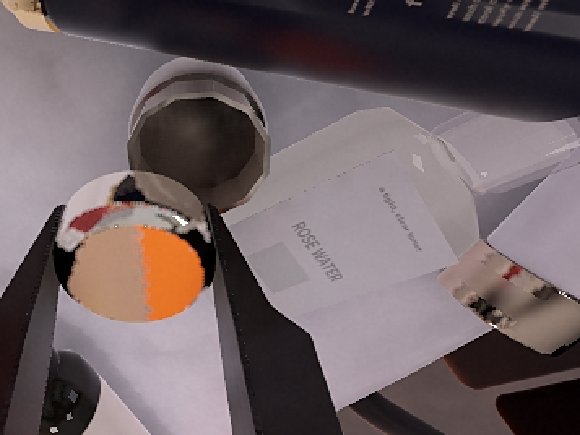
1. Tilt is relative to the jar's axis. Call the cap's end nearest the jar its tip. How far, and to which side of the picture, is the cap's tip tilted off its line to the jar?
7° to the left

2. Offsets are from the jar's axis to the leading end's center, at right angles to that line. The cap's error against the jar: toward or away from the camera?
Away

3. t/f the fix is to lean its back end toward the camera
true

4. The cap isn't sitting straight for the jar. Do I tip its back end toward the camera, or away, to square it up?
Toward

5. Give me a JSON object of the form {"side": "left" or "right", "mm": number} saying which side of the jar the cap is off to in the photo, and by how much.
{"side": "left", "mm": 14.0}

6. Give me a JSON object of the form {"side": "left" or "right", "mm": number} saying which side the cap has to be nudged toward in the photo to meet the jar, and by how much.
{"side": "right", "mm": 14.0}
